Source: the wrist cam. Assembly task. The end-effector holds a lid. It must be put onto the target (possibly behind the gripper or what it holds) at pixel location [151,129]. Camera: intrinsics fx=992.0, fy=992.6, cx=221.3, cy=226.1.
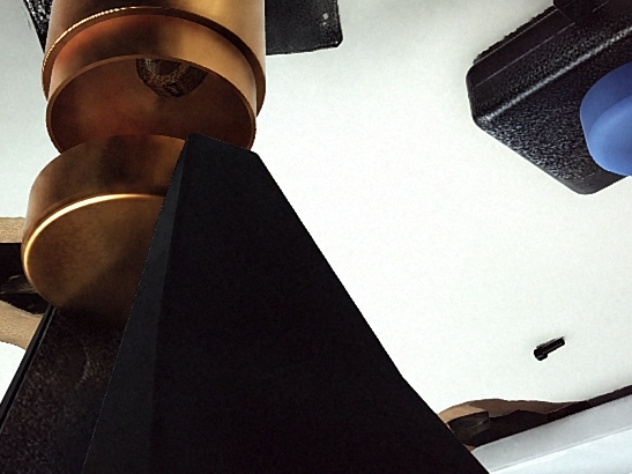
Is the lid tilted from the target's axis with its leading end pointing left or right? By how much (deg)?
0°
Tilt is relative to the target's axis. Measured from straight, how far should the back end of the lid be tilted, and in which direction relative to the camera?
4°, away from the camera
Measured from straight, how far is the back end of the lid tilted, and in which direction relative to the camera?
4°, toward the camera
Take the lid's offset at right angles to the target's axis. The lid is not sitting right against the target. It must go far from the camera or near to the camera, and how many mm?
Near to the camera, by 6.6 mm.
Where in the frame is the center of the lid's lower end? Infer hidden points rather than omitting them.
[145, 213]
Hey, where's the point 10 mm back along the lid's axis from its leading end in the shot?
[142, 269]
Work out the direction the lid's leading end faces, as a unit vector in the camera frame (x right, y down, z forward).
[0.00, -0.78, 0.62]
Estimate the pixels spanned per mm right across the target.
6.9
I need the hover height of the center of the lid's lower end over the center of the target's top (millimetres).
10.2 mm
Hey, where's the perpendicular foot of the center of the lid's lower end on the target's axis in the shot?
[147, 185]
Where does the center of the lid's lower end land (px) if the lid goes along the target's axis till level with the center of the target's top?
[149, 157]
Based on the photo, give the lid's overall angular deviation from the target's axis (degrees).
4°
